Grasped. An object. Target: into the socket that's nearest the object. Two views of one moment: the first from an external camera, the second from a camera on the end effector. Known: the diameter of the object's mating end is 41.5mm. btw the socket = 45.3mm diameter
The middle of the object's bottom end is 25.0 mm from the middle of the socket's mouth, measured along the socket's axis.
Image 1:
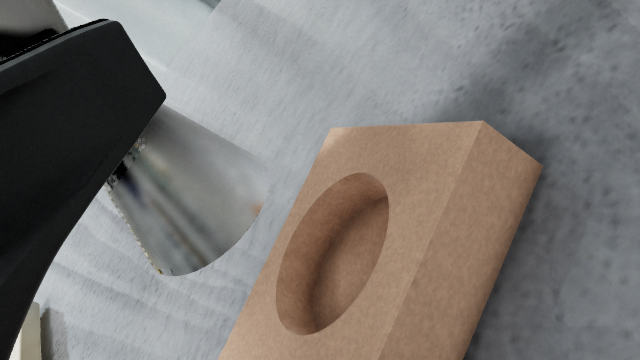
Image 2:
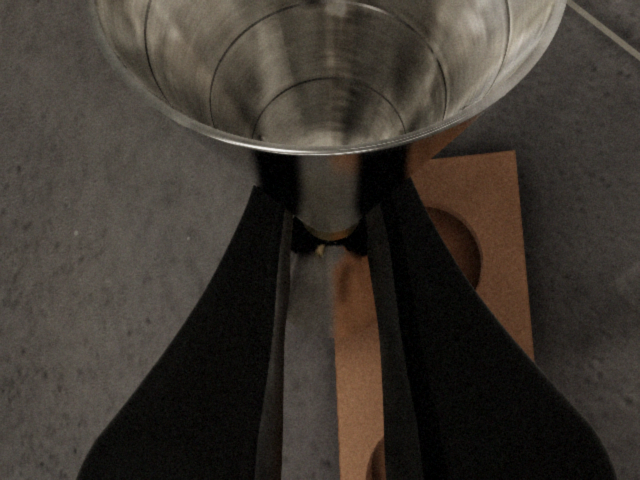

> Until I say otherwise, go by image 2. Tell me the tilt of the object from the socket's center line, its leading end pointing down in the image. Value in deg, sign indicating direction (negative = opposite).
+14

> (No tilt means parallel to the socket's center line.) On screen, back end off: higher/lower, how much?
Higher, 14°

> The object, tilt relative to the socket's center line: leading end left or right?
left

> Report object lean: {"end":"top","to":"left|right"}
{"end":"top","to":"right"}

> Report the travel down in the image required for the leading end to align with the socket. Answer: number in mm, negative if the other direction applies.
-5

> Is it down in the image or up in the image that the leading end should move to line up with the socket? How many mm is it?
5 mm up
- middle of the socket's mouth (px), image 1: (327, 250)
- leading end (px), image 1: (207, 212)
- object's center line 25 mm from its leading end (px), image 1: (145, 153)
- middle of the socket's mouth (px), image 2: (417, 261)
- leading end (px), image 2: (332, 273)
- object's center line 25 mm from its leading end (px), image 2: (331, 247)
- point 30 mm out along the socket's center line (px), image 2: (410, 254)
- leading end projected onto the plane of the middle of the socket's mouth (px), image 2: (348, 276)
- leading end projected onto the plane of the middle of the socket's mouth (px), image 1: (280, 249)
